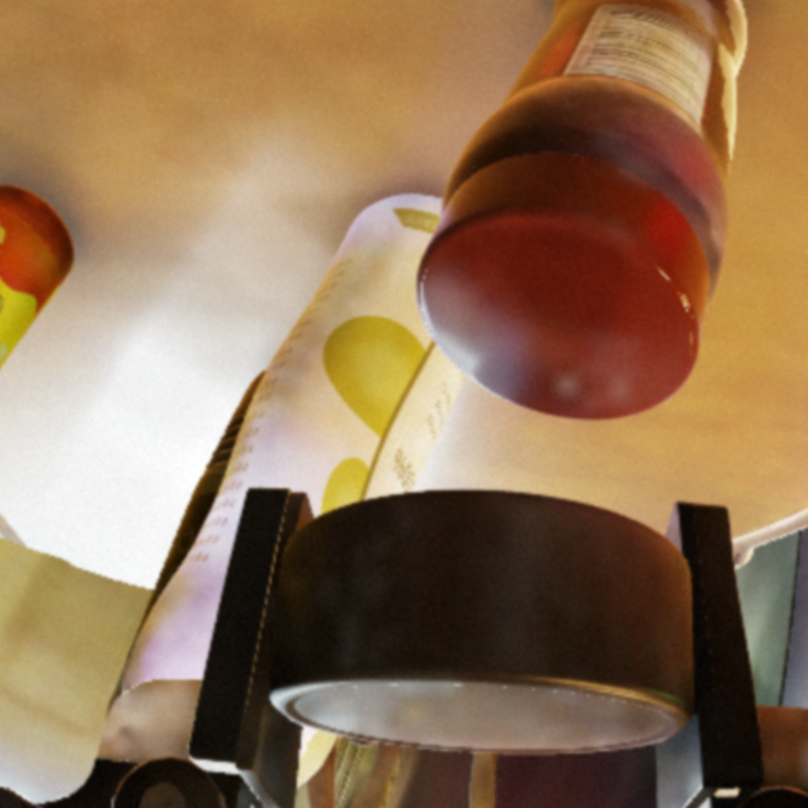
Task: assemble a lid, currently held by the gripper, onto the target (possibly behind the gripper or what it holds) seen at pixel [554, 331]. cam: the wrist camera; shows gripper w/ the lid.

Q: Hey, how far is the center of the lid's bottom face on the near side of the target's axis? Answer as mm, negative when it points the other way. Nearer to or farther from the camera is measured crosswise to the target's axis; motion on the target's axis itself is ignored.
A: -7

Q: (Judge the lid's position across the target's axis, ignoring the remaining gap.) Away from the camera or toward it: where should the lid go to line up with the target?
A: Toward it

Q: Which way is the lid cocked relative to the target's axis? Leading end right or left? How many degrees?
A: 15° left

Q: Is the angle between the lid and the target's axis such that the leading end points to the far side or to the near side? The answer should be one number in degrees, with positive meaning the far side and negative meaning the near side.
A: -5

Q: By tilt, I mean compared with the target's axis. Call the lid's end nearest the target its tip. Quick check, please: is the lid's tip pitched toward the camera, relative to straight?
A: Yes
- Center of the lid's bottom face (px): (487,574)
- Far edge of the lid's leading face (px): (464,629)
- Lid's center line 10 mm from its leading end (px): (483,653)
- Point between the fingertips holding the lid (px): (489,525)
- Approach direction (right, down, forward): [0.30, -0.84, 0.45]
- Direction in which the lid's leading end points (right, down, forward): [0.05, -0.93, 0.38]
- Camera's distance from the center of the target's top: 11.6 cm
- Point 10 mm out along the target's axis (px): (537,384)

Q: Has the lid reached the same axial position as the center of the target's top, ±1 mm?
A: No
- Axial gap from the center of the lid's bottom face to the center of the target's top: 35 mm
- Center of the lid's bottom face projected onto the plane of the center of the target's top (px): (553,365)
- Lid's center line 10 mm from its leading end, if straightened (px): (463,647)
